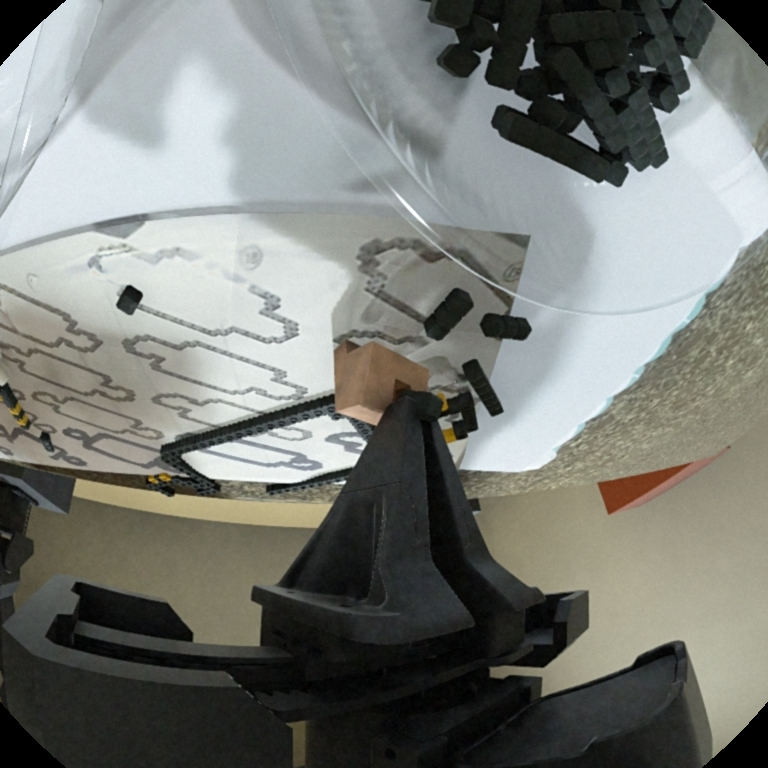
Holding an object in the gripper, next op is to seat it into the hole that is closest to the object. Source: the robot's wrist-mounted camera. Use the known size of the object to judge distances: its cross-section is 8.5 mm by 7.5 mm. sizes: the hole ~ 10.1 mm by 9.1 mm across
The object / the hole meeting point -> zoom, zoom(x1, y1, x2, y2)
zoom(360, 360, 460, 460)
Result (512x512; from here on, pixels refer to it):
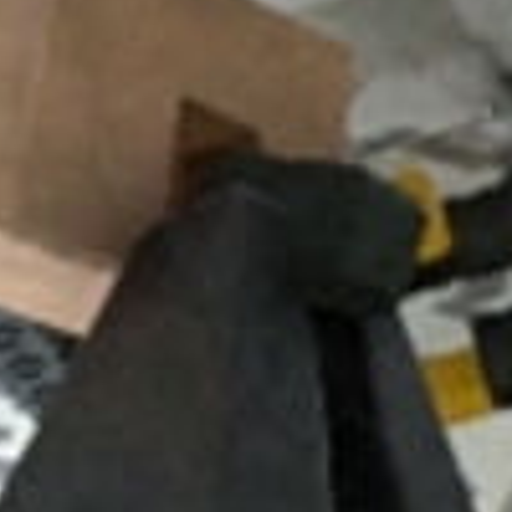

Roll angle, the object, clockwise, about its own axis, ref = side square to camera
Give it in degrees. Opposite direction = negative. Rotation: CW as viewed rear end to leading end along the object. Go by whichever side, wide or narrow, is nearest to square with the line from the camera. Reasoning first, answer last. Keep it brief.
Across its leading end, its midline runs from [211, 281] to [249, 169]
Square to the camera, that would run from [222, 284] to [238, 165]
So it's rolled about 15° clockwise
Final answer: 15

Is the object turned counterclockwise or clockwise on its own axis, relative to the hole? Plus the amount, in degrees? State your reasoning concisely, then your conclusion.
Across its leading end, its midline runs from [211, 281] to [249, 169]
Matched to the hole, that would run from [213, 282] to [247, 168]
So it's rolled about 3° clockwise
Final answer: Clockwise, 3°

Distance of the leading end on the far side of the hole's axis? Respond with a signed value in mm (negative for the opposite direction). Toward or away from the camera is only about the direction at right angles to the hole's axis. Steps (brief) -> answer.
Leading end at [230, 225], hole at [218, 179]
Gap along the axis ≈ 2.3 mm
Pushed straight in, it lands at [208, 230]
Its miss has a component of 23.1 px to the near side
Scale that way ≈ 10.07 px/mm
Offset = 23.1 / 10.07 = 2.3 mm
Final answer: -2.3

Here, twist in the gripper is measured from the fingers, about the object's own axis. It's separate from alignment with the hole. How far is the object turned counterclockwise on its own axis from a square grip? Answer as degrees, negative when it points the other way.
-1

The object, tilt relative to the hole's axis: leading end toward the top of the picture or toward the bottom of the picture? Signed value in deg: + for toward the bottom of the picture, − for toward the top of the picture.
-14

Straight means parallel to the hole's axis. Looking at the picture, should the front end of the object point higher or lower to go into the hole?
lower

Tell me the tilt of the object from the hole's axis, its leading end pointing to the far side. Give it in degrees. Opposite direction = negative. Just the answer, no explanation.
4

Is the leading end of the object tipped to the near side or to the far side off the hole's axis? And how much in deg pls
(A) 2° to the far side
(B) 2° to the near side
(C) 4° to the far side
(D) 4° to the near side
C

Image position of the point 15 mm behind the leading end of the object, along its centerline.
[382, 245]

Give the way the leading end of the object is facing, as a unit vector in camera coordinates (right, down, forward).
[-0.61, -0.04, 0.79]
